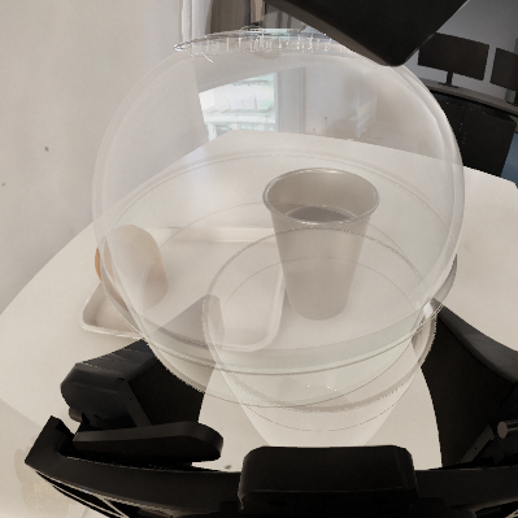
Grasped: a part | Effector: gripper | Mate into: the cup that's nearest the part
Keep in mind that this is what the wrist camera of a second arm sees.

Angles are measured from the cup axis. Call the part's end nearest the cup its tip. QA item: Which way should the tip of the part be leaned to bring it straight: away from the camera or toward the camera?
The tip should be leaned 3° away from the camera.
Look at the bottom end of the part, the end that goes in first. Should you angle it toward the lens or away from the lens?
away
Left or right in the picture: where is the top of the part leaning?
Right
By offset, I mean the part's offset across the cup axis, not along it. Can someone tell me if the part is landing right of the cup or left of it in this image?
It's landing left of it.
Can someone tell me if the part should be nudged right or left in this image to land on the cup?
It should be nudged right.
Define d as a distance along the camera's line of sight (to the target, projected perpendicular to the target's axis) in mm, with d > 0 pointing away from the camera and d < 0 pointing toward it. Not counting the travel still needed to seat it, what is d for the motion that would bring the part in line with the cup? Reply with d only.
9.5
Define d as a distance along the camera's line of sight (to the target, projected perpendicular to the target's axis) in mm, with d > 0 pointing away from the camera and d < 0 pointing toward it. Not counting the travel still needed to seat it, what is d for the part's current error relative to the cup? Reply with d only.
-9.5
